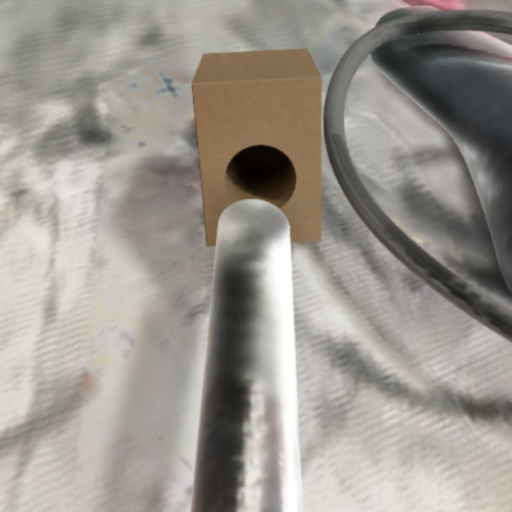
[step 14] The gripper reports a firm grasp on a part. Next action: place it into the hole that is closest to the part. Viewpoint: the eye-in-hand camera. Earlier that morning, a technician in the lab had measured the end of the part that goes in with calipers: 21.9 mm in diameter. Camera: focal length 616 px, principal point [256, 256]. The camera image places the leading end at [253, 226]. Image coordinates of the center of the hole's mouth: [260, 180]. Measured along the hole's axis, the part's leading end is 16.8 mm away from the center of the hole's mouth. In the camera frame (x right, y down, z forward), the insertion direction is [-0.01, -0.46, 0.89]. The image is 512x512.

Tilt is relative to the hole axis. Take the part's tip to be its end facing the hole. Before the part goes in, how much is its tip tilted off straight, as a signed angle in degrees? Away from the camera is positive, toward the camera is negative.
-14°
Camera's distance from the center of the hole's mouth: 19.8 cm
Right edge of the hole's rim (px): [296, 179]
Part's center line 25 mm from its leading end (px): [252, 284]
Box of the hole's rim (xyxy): [224, 144, 296, 213]
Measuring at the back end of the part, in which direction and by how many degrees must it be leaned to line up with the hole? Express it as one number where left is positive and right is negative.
-2°
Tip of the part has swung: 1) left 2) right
2
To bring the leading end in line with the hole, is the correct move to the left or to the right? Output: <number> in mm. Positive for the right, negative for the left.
2.4
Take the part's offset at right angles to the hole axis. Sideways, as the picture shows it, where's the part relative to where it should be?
Too far left
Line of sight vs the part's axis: 38°
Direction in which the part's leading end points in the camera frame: [0.01, -0.66, 0.76]
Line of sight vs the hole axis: 20°
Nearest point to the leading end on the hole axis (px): [261, 200]
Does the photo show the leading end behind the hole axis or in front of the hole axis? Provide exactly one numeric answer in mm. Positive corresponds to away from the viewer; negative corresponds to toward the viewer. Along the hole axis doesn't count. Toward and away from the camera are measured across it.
8.6
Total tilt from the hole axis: 14°
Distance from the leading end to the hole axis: 8.9 mm
